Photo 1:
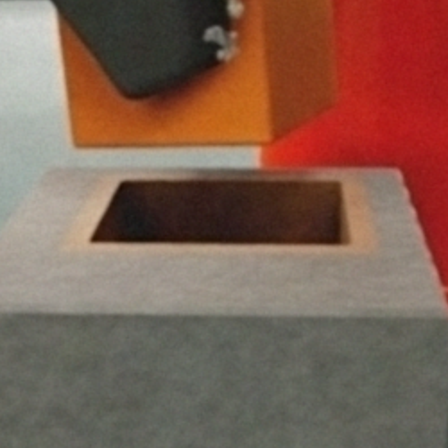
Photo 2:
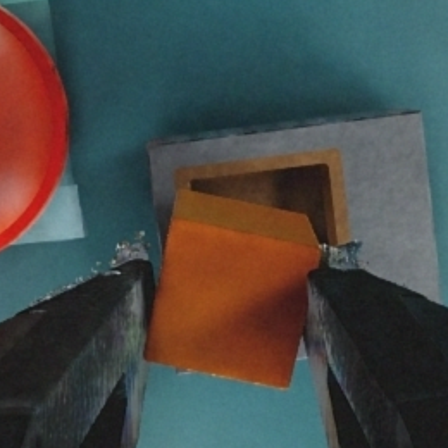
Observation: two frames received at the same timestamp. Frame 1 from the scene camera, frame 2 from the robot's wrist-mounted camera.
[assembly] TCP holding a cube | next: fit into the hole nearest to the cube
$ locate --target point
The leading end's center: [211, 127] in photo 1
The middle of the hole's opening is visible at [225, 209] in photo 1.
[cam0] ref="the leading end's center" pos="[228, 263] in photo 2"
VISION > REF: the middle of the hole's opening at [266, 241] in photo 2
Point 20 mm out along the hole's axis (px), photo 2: [274, 259]
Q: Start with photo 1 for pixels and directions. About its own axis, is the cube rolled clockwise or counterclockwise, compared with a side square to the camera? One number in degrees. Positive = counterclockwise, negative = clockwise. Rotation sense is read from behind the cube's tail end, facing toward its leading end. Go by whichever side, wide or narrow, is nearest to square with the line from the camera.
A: -23.6
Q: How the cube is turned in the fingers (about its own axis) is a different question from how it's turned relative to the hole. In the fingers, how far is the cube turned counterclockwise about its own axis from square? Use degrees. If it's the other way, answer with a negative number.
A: -14.7
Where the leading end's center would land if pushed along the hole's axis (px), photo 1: [211, 192]
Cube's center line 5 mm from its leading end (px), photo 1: [207, 85]
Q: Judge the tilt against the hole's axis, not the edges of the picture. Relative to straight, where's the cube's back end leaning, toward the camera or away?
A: It's leaning away from the camera.
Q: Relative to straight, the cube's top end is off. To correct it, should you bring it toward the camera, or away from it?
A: toward
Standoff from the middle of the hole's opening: 7.9 mm
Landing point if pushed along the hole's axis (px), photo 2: [227, 256]
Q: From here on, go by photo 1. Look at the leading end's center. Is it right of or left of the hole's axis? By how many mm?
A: Left, 1.5 mm
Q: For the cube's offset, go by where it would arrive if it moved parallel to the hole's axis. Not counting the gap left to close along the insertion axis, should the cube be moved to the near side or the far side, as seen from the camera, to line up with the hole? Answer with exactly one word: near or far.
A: near
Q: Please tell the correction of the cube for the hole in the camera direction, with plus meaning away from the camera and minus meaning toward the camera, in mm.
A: -8.0 mm
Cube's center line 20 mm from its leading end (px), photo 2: [230, 296]
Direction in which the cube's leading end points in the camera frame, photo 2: [0.01, -0.16, 0.99]
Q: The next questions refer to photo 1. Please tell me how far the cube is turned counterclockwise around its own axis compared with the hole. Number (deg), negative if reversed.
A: -19.2
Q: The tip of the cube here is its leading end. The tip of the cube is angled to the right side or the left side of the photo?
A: It is angled to the right side.
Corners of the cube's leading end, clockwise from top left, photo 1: [69, 150], [160, 111], [341, 105], [273, 147]
